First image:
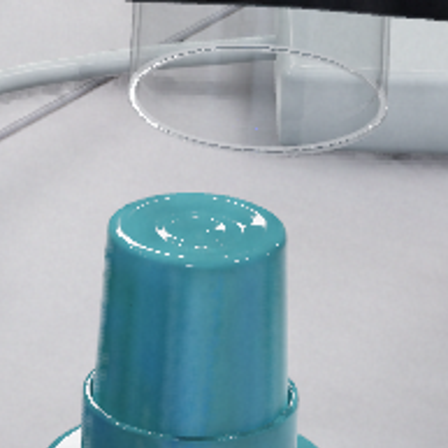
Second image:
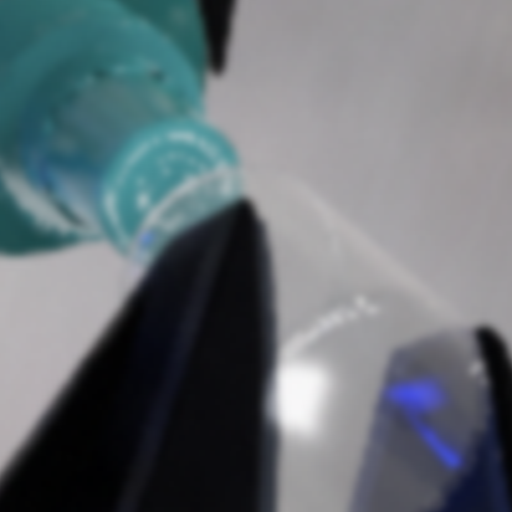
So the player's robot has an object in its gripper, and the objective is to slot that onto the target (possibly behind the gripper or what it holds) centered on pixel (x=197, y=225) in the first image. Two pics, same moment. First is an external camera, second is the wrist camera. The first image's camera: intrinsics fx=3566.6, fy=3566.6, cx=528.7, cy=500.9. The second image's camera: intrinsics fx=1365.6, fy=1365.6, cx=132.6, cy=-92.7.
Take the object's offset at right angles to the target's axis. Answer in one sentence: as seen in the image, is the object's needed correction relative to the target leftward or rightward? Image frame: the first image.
Its needed correction is leftward.
